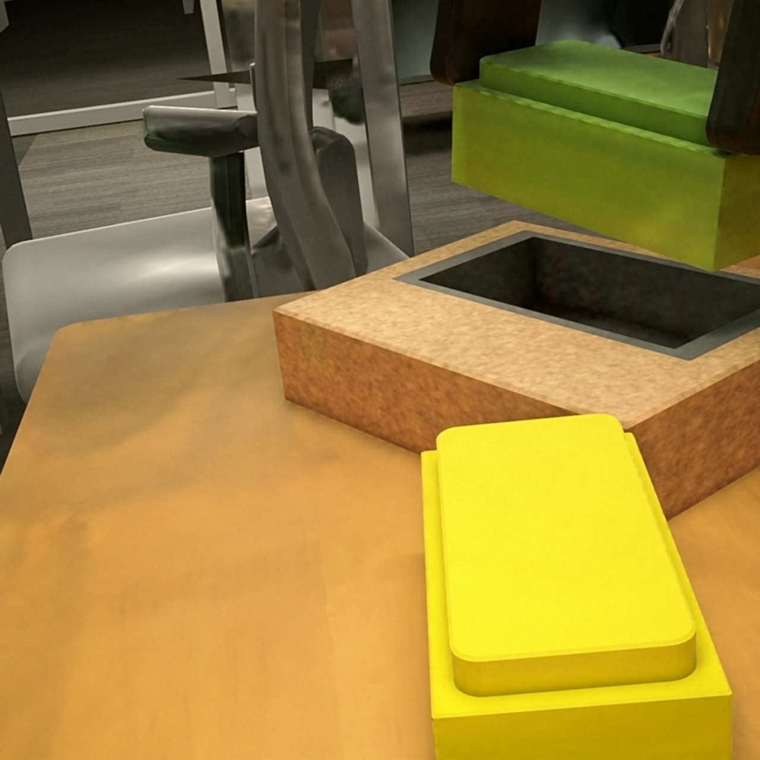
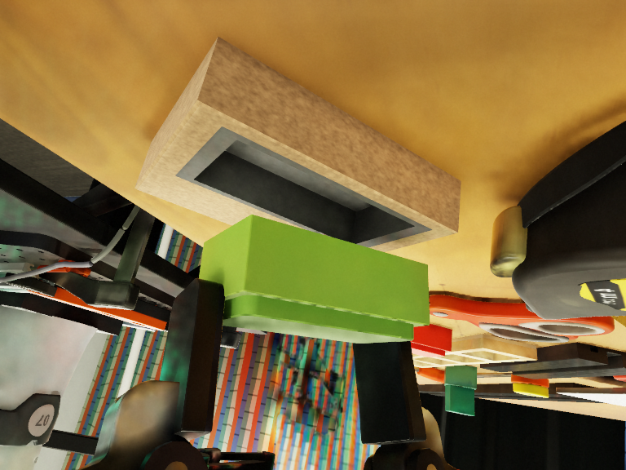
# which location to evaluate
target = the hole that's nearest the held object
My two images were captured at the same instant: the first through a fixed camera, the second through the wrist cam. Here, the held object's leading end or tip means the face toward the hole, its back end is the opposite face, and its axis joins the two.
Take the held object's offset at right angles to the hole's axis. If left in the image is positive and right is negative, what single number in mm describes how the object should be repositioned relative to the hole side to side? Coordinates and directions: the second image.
+7.2 mm

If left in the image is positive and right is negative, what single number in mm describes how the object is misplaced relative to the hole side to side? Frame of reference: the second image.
-7.2 mm

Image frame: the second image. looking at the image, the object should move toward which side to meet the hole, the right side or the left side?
the left side

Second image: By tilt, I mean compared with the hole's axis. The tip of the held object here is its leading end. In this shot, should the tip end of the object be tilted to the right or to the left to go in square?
It should be tilted to the right.

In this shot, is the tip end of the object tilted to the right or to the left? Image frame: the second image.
It's tilted to the left.

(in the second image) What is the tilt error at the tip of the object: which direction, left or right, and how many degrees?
Left, 6°
